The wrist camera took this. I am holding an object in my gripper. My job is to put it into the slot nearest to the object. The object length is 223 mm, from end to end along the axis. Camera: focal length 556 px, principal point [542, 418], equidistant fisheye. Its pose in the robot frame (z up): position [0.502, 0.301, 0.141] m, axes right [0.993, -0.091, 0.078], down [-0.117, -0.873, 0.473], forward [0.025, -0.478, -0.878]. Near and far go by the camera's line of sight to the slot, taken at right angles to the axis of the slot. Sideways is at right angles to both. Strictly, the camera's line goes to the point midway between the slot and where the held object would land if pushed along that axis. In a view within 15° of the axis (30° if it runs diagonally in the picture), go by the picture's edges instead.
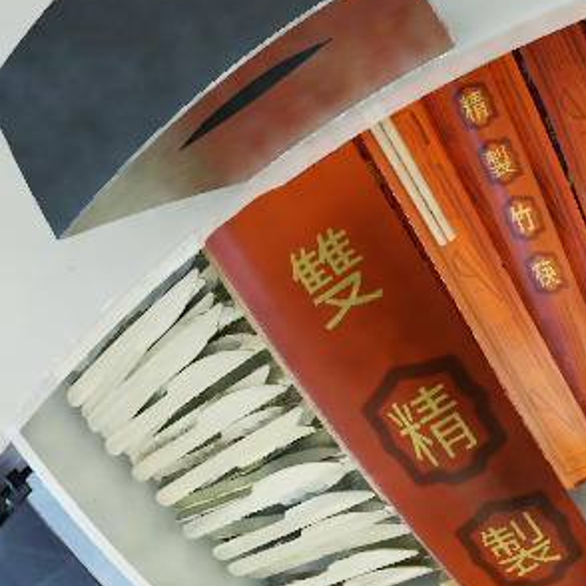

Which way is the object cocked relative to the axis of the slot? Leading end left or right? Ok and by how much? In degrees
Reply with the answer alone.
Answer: 0 degrees
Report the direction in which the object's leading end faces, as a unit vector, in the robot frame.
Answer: [-0.39, 0.92, -0.05]
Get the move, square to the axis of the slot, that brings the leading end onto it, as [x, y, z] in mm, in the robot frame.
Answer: [3.0, 1.2, -4.6]
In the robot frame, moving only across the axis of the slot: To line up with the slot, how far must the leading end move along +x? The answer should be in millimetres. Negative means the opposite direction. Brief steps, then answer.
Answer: Move right ≈ 4.6 mm, along [0.87, 0.35, -0.34]
Move farther from the camera ≈ 3.3 mm, along [-0.32, -0.13, -0.94]
x: 4.6 × 0.87 + 3.3 × -0.32 = 2.9 mm
Answer: 2.9
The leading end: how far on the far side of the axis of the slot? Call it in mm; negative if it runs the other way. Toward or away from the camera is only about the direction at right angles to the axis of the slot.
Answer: -3.3
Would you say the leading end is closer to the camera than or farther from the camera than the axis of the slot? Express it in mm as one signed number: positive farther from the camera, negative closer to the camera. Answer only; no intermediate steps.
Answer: -3.3
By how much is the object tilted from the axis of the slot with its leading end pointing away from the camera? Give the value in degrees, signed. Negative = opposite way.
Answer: 3
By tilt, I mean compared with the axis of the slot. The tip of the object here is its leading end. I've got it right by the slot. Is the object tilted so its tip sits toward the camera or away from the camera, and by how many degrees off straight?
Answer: Tip away from the camera, 3°
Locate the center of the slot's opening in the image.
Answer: [249, 93]
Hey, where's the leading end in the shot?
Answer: [268, 188]
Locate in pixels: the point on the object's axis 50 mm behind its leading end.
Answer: [449, 461]
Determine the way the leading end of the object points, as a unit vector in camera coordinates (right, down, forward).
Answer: [-0.47, -0.78, -0.41]
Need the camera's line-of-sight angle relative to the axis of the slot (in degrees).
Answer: 73 degrees
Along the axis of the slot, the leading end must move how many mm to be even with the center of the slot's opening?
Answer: 15.0 mm
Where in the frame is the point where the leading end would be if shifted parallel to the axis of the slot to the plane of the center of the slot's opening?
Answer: [219, 105]
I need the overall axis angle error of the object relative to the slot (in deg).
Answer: 3 degrees
